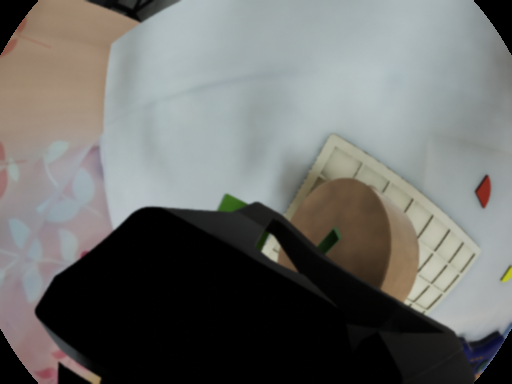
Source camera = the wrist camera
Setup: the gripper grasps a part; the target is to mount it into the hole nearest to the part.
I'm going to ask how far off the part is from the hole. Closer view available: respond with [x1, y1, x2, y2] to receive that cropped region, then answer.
[220, 150, 380, 310]
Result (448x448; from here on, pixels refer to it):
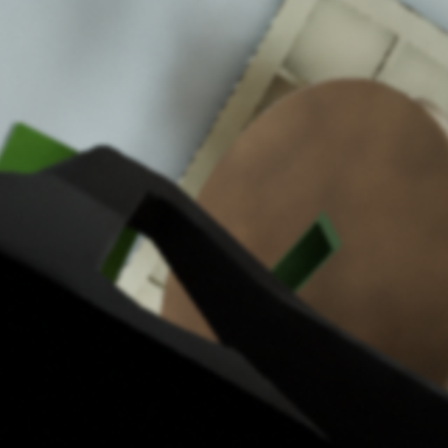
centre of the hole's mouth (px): [276, 287]
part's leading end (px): [120, 261]
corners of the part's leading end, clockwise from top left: [150, 188], [160, 193], [88, 333], [82, 323]
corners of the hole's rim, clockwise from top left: [317, 220], [333, 250], [235, 347], [227, 317]
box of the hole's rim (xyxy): [227, 220, 333, 347]
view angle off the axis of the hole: 49°
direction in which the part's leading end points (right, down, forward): [0.84, 0.45, 0.30]
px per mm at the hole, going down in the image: 5.4
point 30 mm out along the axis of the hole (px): [137, 248]
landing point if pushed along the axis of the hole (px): [270, 300]
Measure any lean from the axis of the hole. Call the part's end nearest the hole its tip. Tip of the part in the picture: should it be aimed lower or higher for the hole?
higher
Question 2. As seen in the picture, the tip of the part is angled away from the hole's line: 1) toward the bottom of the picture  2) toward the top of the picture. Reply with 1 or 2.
1
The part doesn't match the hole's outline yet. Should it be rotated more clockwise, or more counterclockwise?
It should be rotated more clockwise.
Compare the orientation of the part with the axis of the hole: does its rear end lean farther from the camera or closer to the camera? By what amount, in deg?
closer, 1°
